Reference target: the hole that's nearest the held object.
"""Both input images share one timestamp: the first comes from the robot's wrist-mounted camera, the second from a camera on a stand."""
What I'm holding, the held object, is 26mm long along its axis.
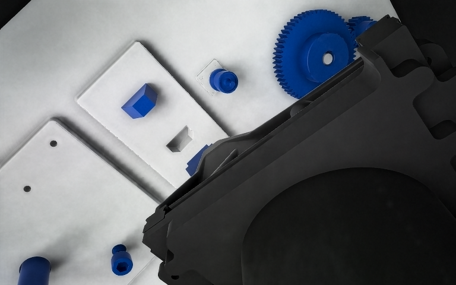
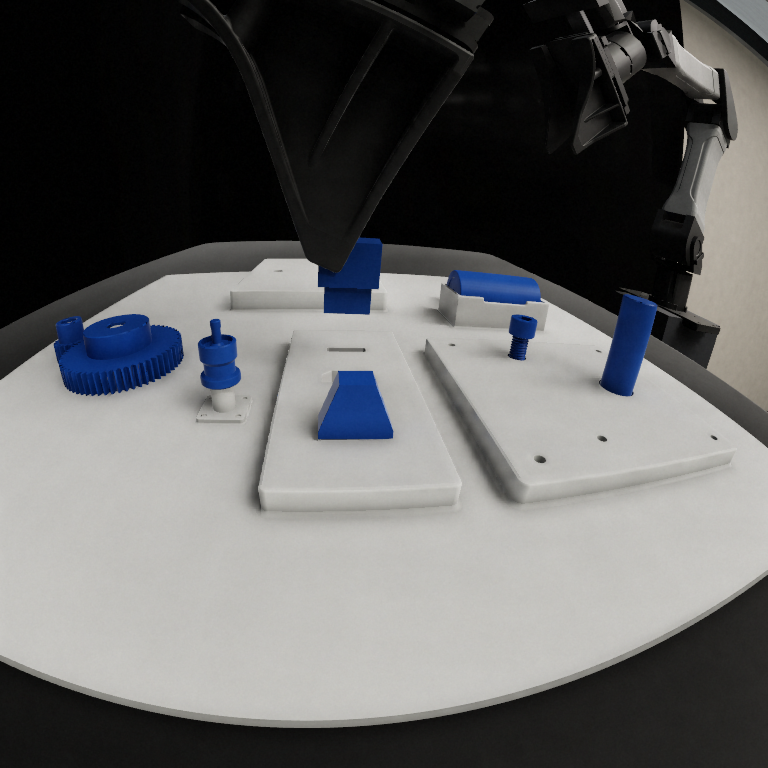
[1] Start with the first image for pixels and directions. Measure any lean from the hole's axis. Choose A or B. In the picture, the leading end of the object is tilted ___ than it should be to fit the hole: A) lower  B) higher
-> A

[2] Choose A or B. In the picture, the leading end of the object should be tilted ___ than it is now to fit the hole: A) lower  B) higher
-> B

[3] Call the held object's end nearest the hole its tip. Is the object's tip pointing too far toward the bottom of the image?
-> Yes

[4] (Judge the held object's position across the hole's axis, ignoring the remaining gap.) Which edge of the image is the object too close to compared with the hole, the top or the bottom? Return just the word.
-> bottom

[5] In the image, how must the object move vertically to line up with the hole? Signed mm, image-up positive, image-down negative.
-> +5 mm

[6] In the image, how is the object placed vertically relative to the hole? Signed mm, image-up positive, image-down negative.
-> -5 mm

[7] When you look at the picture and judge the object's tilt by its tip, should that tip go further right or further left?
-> The tip should go further left.

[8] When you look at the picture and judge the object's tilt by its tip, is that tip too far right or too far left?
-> The tip is too far right.

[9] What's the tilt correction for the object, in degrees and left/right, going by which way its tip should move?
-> 3° left

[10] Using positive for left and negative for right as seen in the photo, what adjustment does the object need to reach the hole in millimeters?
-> +6 mm
